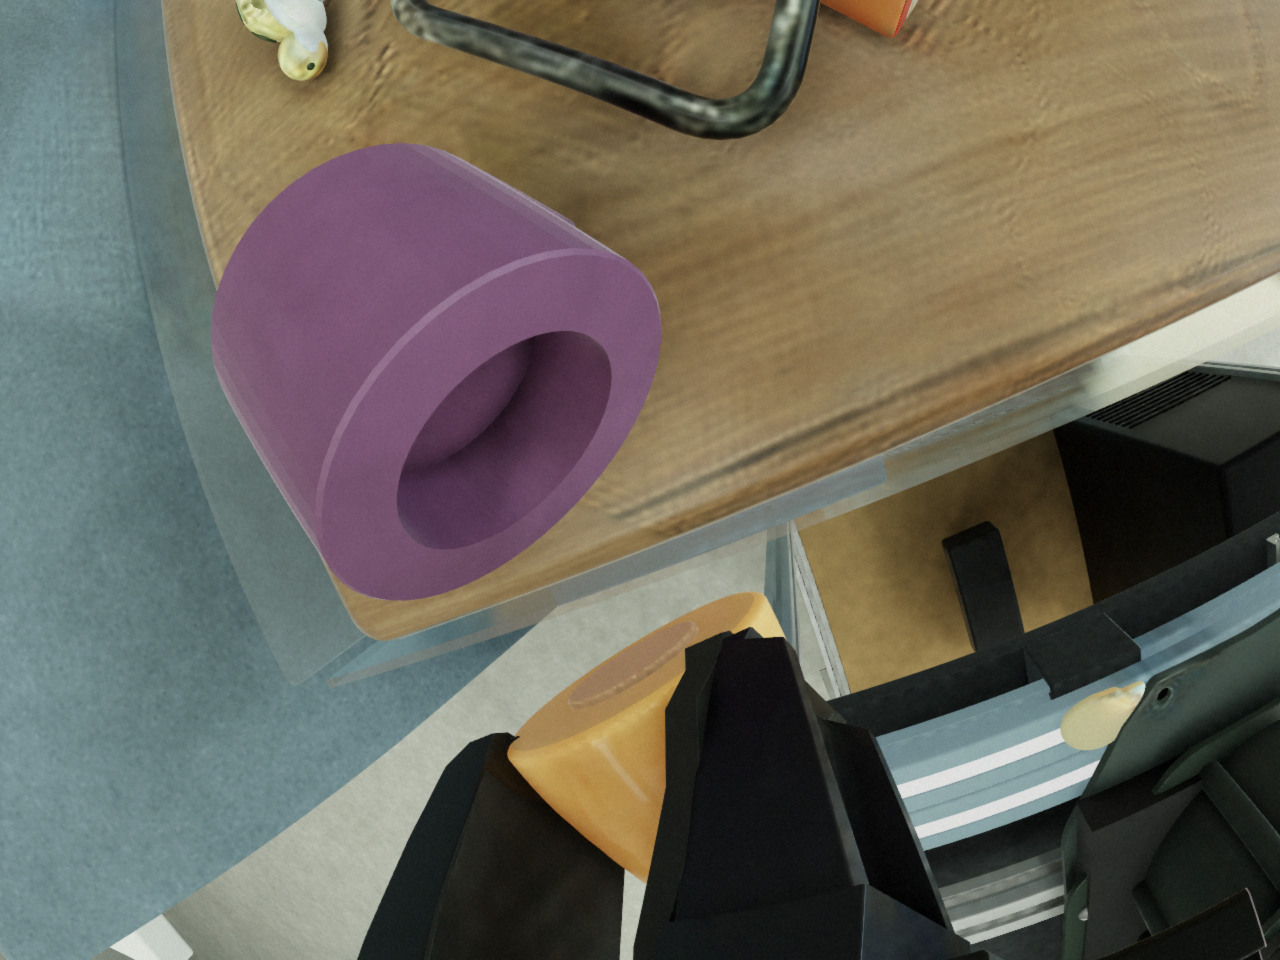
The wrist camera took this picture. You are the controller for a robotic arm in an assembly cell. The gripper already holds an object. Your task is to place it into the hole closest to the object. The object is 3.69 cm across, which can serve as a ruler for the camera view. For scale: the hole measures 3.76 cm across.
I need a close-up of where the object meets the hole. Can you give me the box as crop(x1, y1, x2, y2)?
crop(170, 170, 930, 930)
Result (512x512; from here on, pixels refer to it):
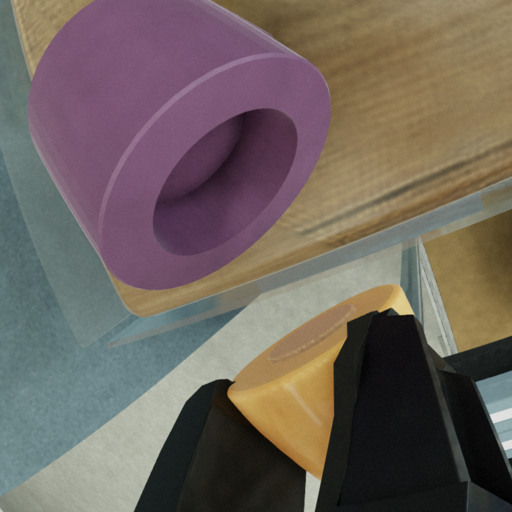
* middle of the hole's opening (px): (230, 187)
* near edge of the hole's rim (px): (195, 142)
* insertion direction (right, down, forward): [-0.70, -0.62, 0.35]
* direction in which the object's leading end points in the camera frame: [-0.53, -0.85, 0.06]
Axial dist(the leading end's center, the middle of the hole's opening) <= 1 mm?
no
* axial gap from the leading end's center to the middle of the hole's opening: 31.8 mm
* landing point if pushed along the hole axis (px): (201, 220)
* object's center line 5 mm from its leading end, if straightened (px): (326, 350)
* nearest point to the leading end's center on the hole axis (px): (342, 293)
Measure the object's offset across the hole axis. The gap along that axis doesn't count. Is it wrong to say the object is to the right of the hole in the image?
Yes
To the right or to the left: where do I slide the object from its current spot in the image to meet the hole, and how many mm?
To the right, 9.2 mm
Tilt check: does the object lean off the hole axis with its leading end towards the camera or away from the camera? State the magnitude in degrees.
19 degrees towards
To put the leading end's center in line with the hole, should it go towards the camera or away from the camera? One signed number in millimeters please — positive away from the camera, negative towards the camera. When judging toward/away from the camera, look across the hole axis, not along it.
-1.1
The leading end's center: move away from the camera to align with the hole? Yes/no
no
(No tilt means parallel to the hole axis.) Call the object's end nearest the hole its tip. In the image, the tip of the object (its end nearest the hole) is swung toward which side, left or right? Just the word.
right
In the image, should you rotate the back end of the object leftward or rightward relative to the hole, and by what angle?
Rightward, 13°
